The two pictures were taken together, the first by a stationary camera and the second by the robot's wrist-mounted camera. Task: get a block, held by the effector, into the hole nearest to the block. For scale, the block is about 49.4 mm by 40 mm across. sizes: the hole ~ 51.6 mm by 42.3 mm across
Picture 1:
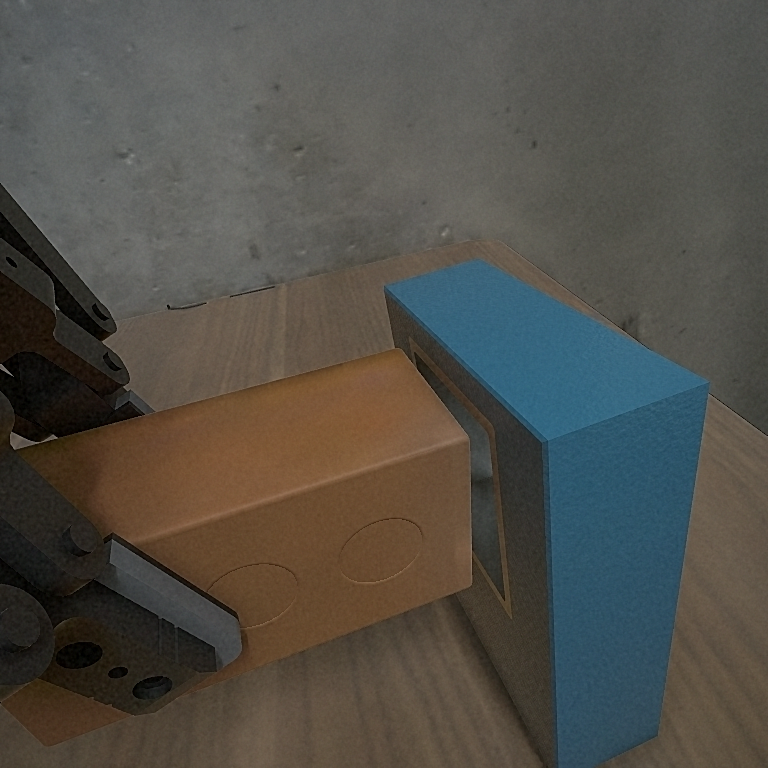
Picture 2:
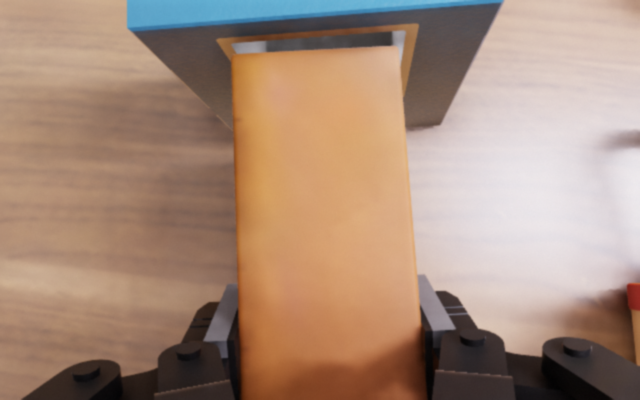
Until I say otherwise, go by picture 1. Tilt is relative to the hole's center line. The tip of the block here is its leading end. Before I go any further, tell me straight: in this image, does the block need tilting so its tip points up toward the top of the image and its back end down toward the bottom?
Yes
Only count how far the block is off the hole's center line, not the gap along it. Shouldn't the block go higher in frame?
No
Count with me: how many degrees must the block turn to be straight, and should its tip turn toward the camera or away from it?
3 degrees, toward the camera.
